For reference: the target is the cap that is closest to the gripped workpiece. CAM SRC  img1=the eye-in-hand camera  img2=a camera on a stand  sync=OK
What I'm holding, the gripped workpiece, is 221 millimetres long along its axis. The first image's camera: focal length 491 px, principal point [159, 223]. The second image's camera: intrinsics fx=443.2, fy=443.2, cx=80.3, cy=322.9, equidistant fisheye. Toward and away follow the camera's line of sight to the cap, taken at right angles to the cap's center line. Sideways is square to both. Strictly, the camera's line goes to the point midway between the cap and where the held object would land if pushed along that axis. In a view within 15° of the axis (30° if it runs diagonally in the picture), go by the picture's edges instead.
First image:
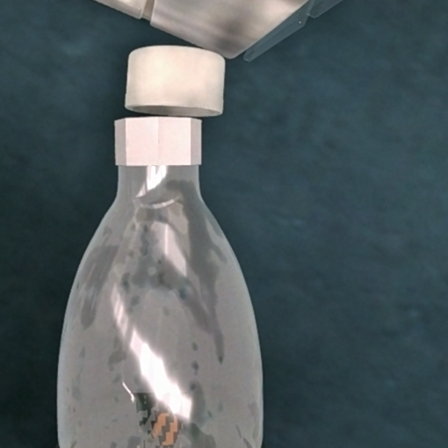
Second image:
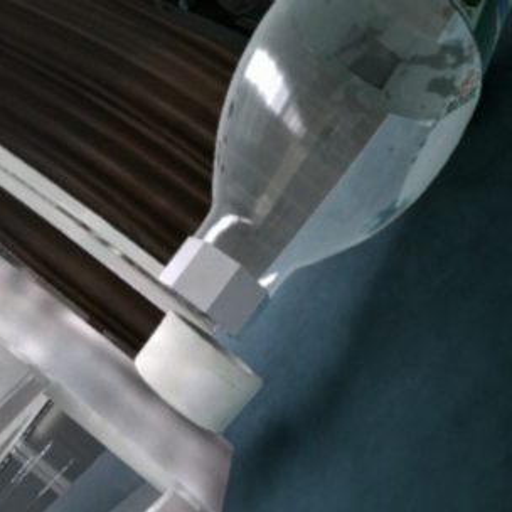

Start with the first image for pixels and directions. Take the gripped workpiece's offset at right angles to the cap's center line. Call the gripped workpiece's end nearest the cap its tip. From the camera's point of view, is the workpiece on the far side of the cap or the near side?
The near side
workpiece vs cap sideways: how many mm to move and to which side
4.8 mm, right
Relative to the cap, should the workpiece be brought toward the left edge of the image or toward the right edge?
It should be brought toward the right edge.
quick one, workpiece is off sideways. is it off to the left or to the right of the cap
to the left
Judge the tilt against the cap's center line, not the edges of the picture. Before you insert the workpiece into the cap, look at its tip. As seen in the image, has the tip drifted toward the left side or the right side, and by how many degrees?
The left side, 4 degrees
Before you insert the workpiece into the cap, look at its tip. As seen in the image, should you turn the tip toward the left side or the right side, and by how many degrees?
The right side, 4 degrees
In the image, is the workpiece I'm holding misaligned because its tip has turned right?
No
